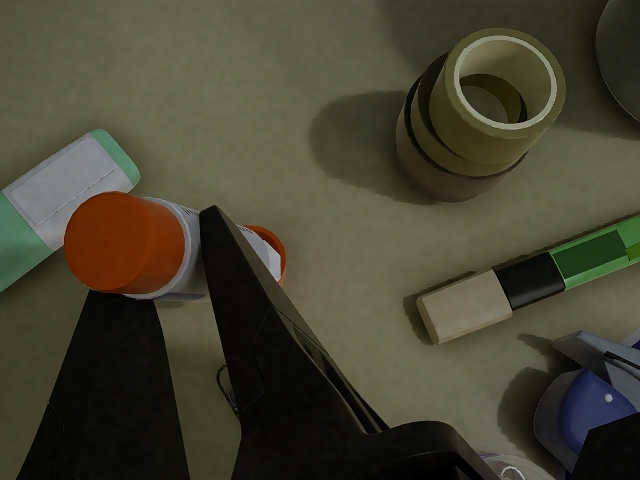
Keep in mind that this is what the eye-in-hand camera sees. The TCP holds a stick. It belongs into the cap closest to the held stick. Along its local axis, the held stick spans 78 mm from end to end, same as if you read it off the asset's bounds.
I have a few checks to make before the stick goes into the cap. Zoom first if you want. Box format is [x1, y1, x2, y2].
[160, 160, 360, 360]
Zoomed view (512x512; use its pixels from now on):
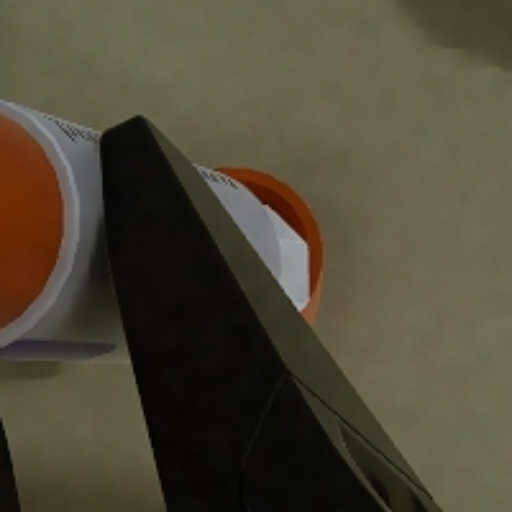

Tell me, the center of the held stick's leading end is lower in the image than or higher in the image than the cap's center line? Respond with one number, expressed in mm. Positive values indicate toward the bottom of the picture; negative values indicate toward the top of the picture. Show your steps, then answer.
Leading end at [242, 276], cap at [231, 254]
Gap along the axis ≈ 5.8 mm
Pushed straight in, it lands at [243, 288]
Its miss has a component of 34.1 px toward the bottom of the picture
Scale that way ≈ 8.32 px/mm
Offset = 34.1 / 8.32 = 4.1 mm
Final answer: 4.1

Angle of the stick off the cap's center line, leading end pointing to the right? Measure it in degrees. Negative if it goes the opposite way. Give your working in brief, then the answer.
Leading end at [242, 276]
50 mm back along its center line: [42, 240]
If it were straight, that would be at [229, 134]
The difference has a component of 185.2 px to the left
At about 11.81 px/mm, that's 185.2 / 11.81 = 15.7 mm
Its rear end leans asin(15.7 / 50) = 18° that way, so its leading end points to the right
Final answer: 18

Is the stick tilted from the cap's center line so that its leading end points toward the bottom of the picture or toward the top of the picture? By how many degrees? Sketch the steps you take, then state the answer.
Leading end at [242, 276]
50 mm back along its center line: [42, 240]
If it were straight, that would be at [229, 134]
The difference has a component of 98.3 px toward the bottom of the picture
At about 11.21 px/mm, that's 98.3 / 11.21 = 8.8 mm
Its rear end leans asin(8.8 / 50) = 10° that way, so its leading end points toward the top of the picture
Final answer: 10° up

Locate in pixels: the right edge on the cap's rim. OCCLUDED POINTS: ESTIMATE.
[310, 255]

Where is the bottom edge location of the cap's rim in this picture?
[229, 331]

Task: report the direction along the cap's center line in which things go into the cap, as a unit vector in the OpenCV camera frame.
[-0.07, 0.28, 0.96]

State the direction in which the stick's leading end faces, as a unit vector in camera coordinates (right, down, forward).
[0.25, 0.10, 0.96]

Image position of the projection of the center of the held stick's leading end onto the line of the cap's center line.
[230, 241]
